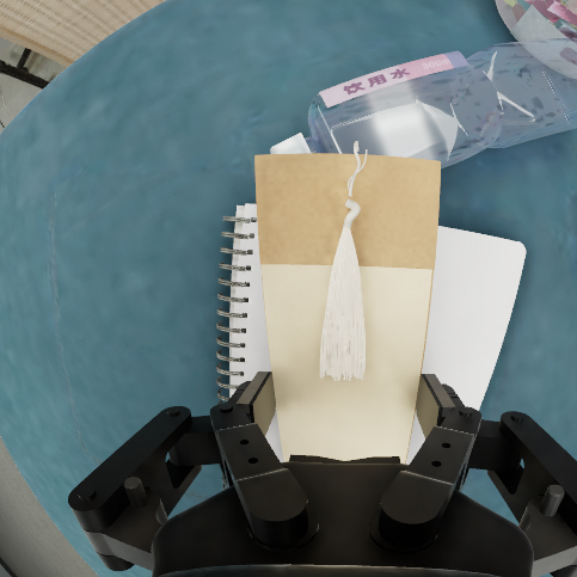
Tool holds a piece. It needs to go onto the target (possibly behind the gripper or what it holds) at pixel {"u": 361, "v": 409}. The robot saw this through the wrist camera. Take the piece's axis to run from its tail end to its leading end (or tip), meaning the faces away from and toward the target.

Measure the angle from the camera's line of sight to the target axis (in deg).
28°

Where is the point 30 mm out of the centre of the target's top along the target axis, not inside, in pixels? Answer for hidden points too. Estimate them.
[362, 437]

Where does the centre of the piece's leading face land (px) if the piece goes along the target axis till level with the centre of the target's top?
[346, 371]

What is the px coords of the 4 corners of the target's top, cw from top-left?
[245, 196], [525, 244], [434, 537], [232, 513]

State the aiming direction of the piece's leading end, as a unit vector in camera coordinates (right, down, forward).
[0.04, -0.41, 0.91]

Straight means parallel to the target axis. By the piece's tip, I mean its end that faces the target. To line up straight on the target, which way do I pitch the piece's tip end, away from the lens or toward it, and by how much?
Away from the lens, 11°

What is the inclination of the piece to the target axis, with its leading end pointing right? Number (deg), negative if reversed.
1

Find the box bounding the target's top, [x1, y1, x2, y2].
[232, 196, 525, 537]

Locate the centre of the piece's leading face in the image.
[345, 389]

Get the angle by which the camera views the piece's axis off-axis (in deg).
36°

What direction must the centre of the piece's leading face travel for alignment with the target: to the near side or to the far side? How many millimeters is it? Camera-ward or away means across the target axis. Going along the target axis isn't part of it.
Far side, 24 mm

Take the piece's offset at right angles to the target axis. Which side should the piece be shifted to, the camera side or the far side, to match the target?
The far side, 24 mm.

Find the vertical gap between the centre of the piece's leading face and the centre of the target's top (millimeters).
24 mm

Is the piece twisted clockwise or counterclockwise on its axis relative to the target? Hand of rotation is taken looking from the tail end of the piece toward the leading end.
Counterclockwise

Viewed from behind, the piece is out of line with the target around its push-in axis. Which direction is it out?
Counterclockwise

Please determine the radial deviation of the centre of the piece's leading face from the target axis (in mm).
25 mm
